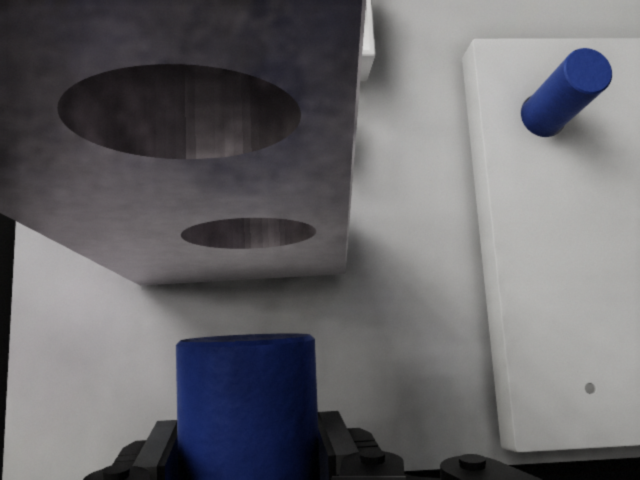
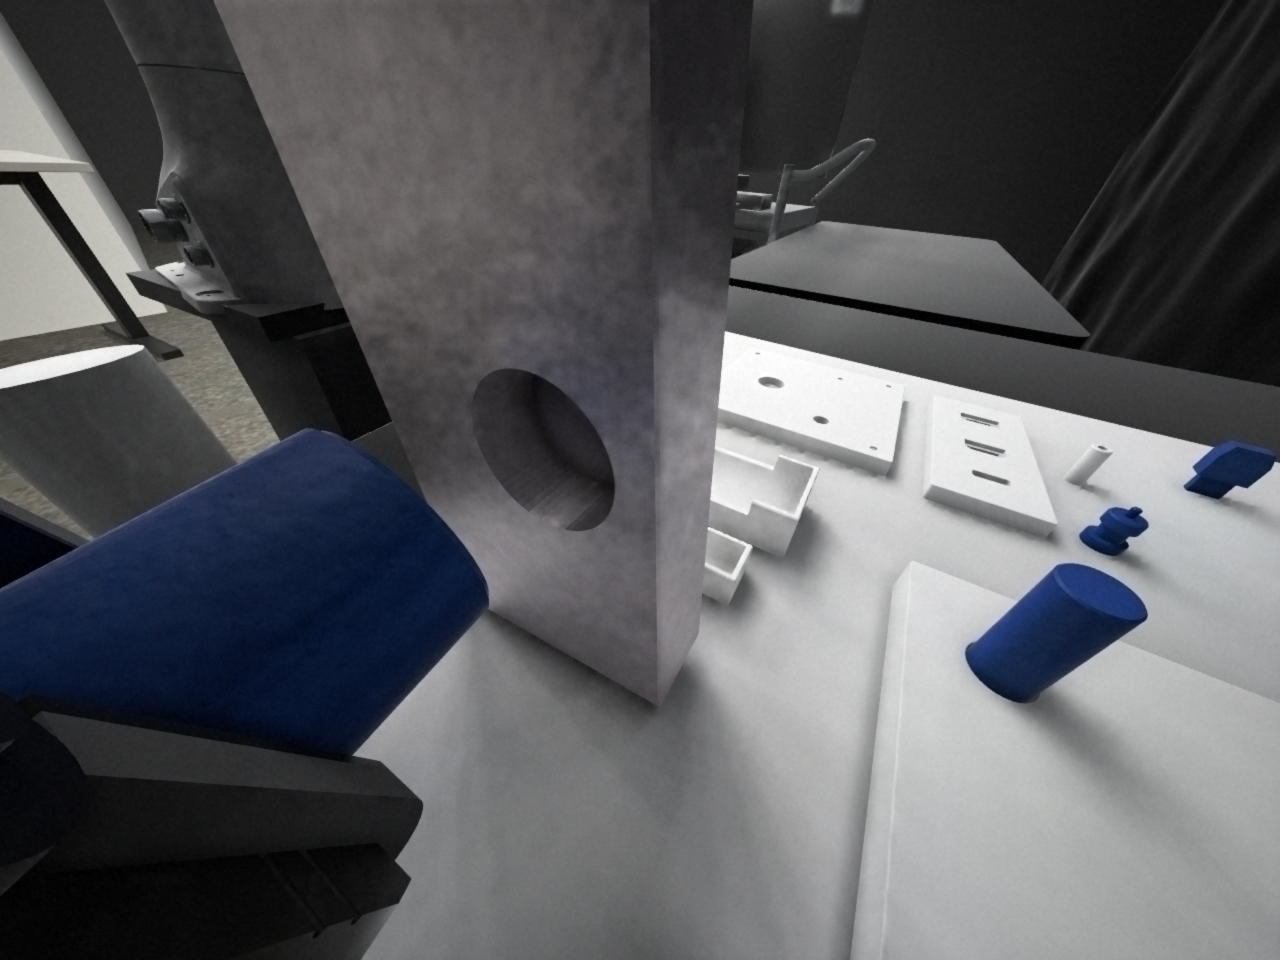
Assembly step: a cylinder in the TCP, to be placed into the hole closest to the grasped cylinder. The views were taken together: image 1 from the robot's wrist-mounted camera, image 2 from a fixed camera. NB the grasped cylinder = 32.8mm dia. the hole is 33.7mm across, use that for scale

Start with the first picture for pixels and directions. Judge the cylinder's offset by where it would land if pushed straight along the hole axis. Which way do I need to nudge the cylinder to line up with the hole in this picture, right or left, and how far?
Right, 2 mm
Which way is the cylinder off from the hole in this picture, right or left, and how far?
Left, 2 mm
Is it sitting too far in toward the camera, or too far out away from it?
Too far in toward the camera
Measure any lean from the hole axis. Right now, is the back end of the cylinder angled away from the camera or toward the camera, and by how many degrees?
Away from the camera, 7 degrees
